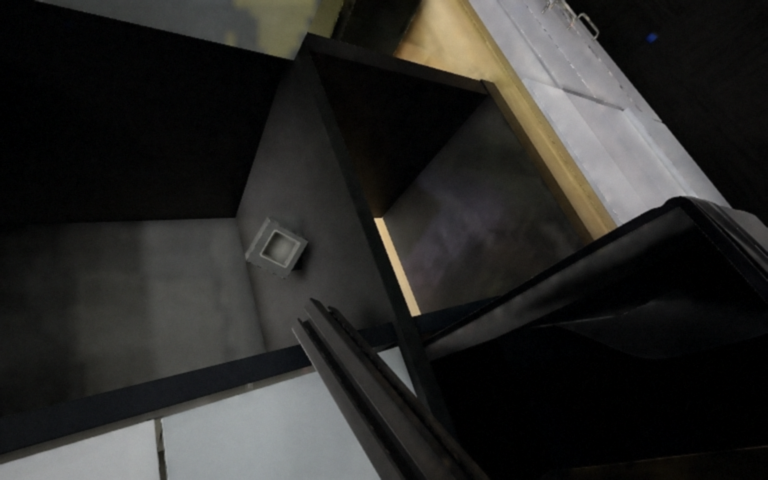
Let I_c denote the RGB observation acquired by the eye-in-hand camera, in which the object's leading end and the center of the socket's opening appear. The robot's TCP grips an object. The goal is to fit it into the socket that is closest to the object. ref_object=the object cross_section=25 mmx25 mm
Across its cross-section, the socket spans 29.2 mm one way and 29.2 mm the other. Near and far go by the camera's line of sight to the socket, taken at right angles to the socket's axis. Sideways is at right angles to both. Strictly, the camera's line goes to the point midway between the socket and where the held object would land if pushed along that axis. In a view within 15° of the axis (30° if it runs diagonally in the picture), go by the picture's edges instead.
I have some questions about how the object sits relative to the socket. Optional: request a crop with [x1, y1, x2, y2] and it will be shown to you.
[180, 190, 420, 430]
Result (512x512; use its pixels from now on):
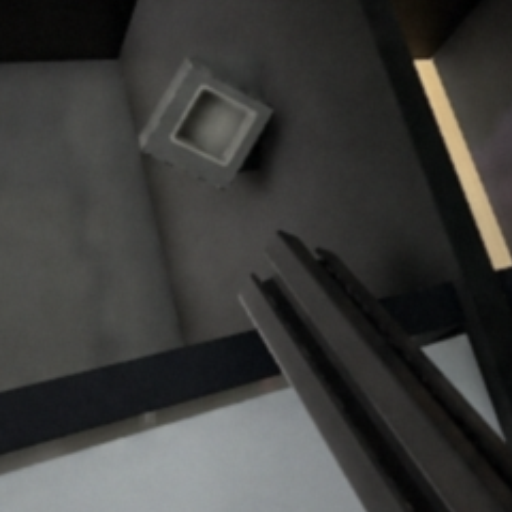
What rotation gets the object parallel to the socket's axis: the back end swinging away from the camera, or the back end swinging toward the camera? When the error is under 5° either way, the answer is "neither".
Toward
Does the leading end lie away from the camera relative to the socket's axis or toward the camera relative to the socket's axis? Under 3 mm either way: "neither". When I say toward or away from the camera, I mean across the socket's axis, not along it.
Away
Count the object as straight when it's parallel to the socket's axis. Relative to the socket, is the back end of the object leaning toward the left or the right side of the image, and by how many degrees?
Toward the right side, 5 degrees
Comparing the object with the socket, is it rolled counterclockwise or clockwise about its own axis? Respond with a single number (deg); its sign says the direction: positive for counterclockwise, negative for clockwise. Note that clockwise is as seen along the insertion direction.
-1
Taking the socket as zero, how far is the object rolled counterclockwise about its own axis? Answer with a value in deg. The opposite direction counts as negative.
-1
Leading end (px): [288, 275]
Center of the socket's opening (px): [214, 125]
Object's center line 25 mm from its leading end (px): [316, 313]
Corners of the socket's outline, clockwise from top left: [203, 87], [254, 114], [225, 163], [173, 137]
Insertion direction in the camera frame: [-0.38, -0.20, 0.90]
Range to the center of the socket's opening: 41.0 cm
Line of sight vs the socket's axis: 15°
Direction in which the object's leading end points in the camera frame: [-0.49, -0.27, 0.83]
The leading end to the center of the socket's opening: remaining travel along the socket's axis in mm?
Unclear from nearly end-on: about 147 to 189 mm. A side view would help.
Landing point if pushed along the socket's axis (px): [222, 148]
